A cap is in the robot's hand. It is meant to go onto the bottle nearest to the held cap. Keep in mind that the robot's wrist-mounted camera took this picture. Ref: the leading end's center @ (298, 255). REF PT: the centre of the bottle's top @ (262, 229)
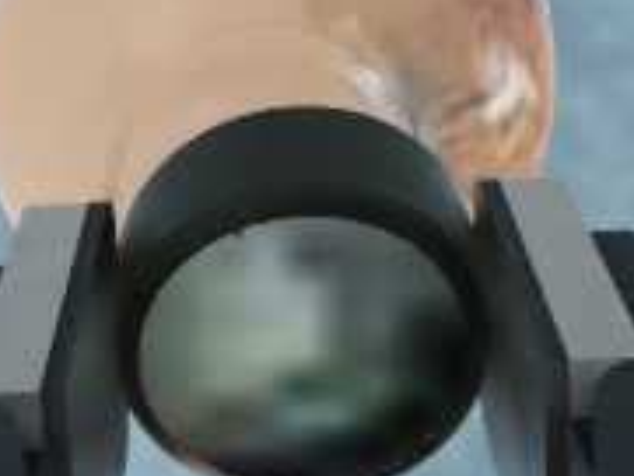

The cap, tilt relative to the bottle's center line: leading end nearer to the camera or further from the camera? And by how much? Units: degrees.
12 deg nearer
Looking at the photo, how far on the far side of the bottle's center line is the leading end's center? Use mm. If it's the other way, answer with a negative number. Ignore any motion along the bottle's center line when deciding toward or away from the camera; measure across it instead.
-1
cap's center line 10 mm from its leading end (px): (299, 323)
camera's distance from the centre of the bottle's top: 17.3 cm
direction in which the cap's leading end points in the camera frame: [-0.01, -0.42, 0.91]
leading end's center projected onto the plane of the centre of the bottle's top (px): (297, 222)
